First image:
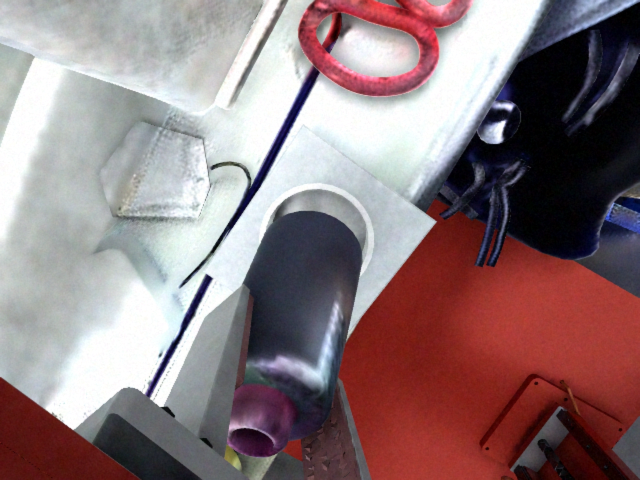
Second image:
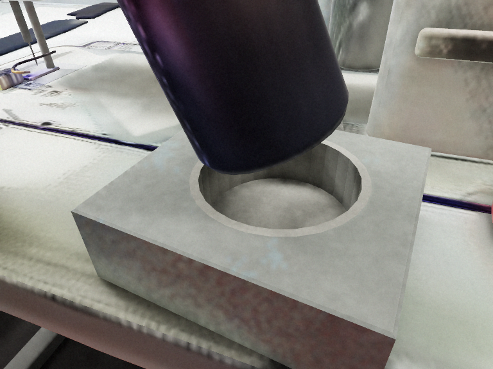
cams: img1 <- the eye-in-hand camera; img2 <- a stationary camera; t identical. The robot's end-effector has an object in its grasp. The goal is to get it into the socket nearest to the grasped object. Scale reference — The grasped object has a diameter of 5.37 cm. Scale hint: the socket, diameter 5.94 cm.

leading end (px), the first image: (312, 251)
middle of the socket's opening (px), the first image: (316, 241)
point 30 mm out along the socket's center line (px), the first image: (312, 252)
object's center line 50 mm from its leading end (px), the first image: (292, 316)
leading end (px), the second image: (272, 129)
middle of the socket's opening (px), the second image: (278, 173)
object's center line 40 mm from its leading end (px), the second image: (222, 12)
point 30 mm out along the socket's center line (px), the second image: (281, 97)
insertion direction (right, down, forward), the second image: [0.03, 0.81, 0.59]
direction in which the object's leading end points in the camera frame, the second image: [0.40, 0.77, 0.49]
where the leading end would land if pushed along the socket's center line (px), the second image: (272, 173)
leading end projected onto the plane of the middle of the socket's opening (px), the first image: (314, 244)
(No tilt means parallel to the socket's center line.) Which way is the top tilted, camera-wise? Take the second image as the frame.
Away from the camera.
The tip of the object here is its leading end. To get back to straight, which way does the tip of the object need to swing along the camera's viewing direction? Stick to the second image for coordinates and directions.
Away from the camera
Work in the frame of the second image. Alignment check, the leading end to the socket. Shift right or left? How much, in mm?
right, 2 mm
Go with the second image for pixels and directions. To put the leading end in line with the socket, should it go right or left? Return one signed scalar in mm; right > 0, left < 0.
2
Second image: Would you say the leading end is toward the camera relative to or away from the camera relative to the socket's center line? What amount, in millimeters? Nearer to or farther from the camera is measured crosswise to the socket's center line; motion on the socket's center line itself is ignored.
away, 1 mm
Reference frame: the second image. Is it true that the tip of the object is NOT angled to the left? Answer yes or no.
yes
